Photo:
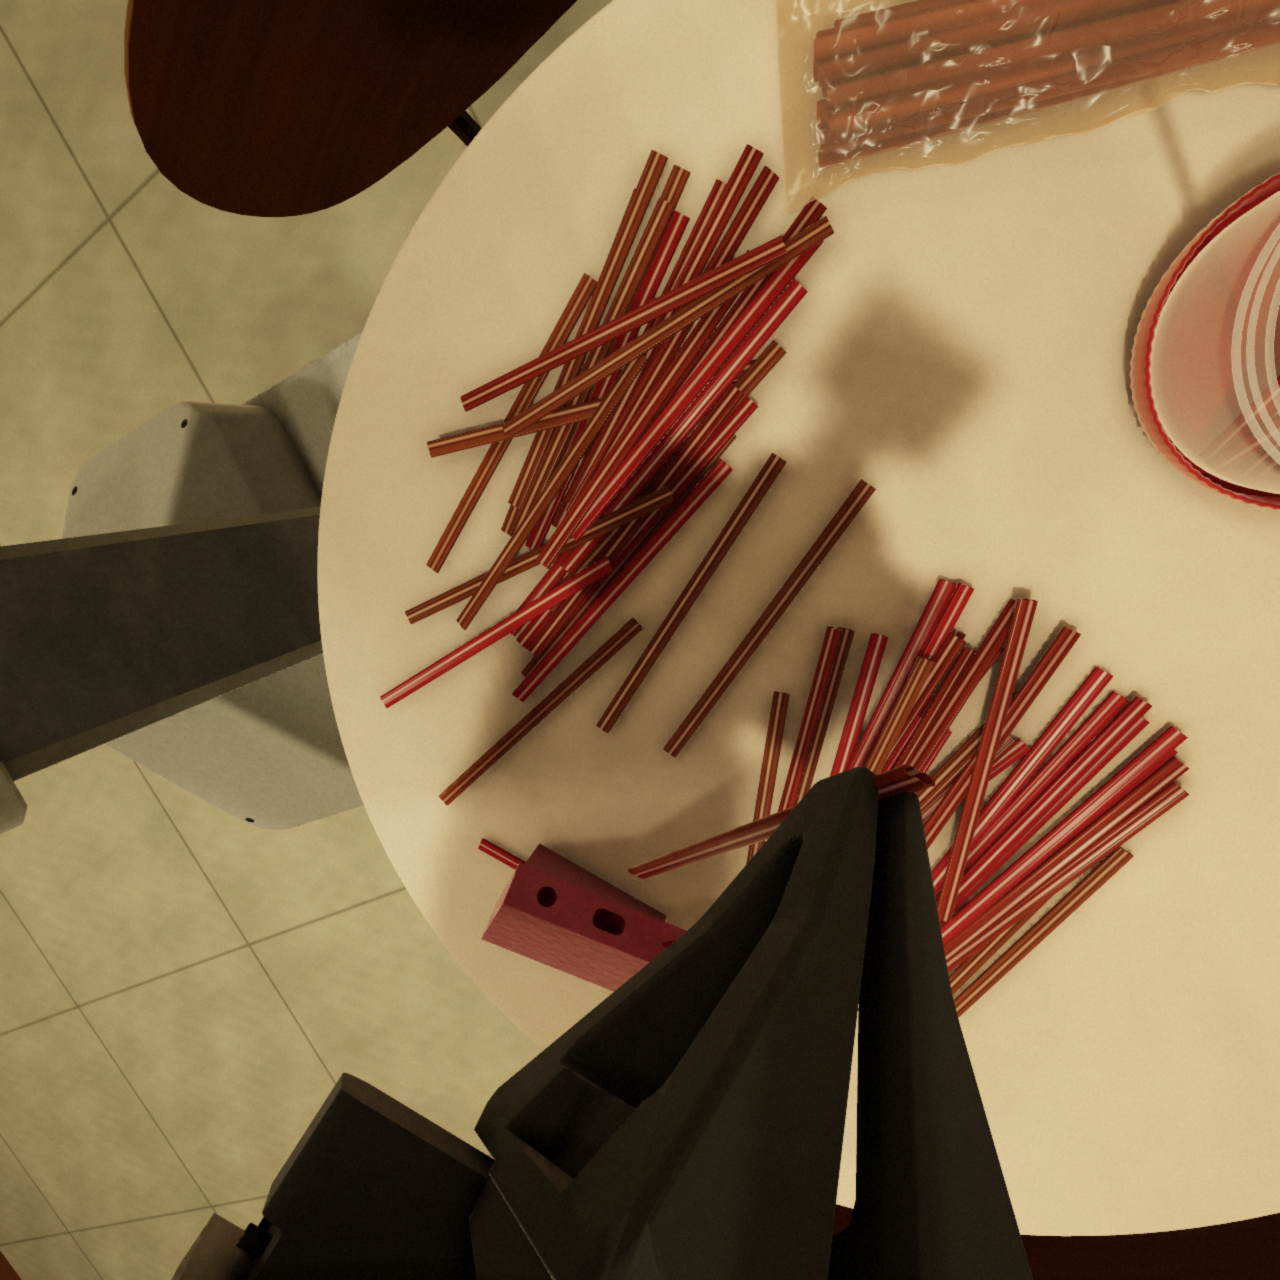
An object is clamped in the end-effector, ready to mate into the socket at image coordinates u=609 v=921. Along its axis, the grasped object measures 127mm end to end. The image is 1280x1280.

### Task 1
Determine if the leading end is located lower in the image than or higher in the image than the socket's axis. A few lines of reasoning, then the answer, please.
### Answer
Leading end at (636, 873), socket at (609, 921)
Gap along the axis ≈ 22.7 mm
Pushed straight in, it lands at (616, 891)
Its miss has a component of 30.4 px up in the image
Scale that way ≈ 3.19 px/mm
Offset = 30.4 / 3.19 = 9.5 mm
So: higher
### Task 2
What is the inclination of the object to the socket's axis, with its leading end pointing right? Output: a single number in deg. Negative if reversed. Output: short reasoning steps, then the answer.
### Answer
Leading end at (636, 873)
50 mm back along its center line: (706, 849)
If it were straight, that would be at (695, 819)
The difference has a component of 9.7 px right
At about 3.8 px/mm, that's 9.7 / 3.8 = 2.6 mm
Its tail end leans asin(2.6 / 50) = 3° that way, so its leading end points left
So: -3
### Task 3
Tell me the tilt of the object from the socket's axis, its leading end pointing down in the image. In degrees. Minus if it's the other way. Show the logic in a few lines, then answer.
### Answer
Leading end at (636, 873)
50 mm back along its center line: (706, 849)
If it were straight, that would be at (695, 819)
The difference has a component of 28.6 px down in the image
At about 3.98 px/mm, that's 28.6 / 3.98 = 7.2 mm
Its tail end leans asin(7.2 / 50) = 8° that way, so its leading end points up in the image
So: -8
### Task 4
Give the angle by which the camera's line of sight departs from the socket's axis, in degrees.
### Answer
19 deg
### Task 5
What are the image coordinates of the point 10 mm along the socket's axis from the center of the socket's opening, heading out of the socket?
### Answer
(617, 914)
